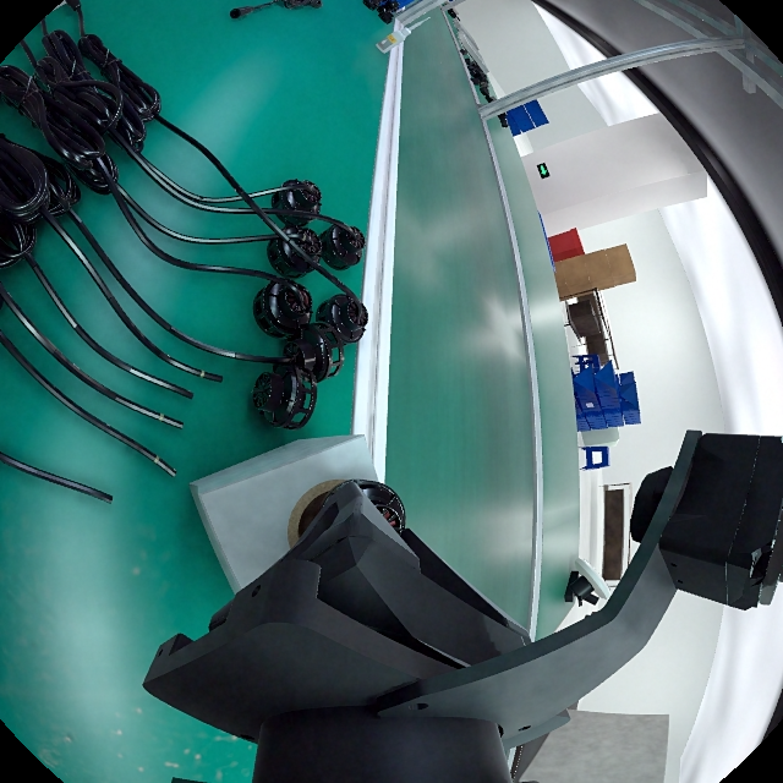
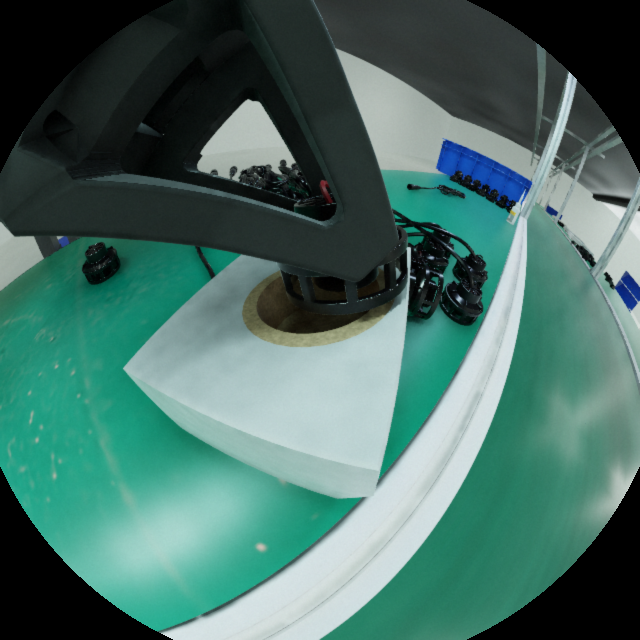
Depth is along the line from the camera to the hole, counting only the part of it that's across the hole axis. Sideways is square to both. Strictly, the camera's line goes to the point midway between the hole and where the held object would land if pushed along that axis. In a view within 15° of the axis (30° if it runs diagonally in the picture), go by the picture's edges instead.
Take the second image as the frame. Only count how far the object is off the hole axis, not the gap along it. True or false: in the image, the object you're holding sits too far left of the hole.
False
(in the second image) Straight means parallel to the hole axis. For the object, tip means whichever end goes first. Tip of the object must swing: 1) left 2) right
1
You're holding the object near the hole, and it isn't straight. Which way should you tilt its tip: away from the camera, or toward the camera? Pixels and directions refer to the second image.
away
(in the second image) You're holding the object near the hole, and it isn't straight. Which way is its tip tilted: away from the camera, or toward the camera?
toward
